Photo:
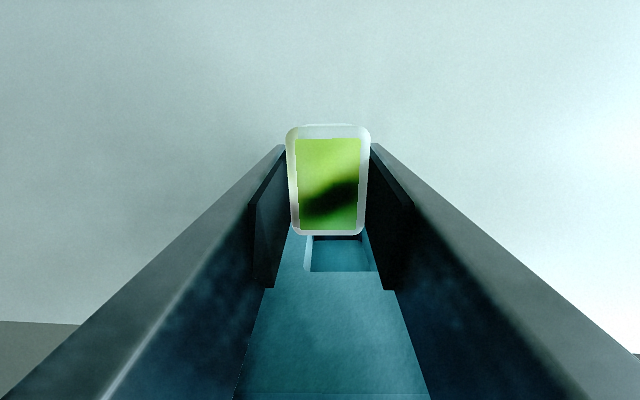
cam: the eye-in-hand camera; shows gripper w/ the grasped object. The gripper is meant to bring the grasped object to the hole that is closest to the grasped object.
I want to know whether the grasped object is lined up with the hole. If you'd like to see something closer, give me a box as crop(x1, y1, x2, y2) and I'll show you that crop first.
crop(190, 120, 440, 370)
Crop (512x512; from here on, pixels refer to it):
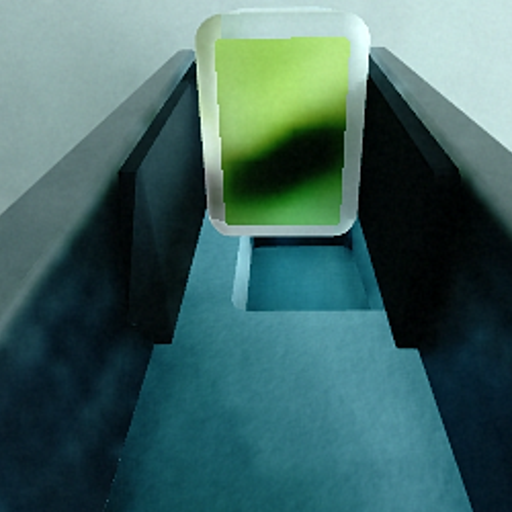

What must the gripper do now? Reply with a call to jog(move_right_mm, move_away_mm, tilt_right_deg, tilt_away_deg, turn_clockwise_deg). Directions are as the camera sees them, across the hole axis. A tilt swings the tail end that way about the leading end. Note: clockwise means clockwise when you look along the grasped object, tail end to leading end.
jog(7.4, -5.8, 0, 1, -1)
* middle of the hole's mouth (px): [309, 226]
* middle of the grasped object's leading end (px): [281, 181]
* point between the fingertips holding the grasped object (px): [281, 114]
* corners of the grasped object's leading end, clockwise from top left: [239, 146], [321, 145], [350, 240], [215, 240]
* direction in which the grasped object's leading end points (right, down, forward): [0.02, 0.93, 0.37]
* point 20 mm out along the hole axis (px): [310, 155]
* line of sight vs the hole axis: 61°
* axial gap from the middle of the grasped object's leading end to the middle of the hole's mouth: 10 mm
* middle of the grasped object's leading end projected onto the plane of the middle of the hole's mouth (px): [281, 216]
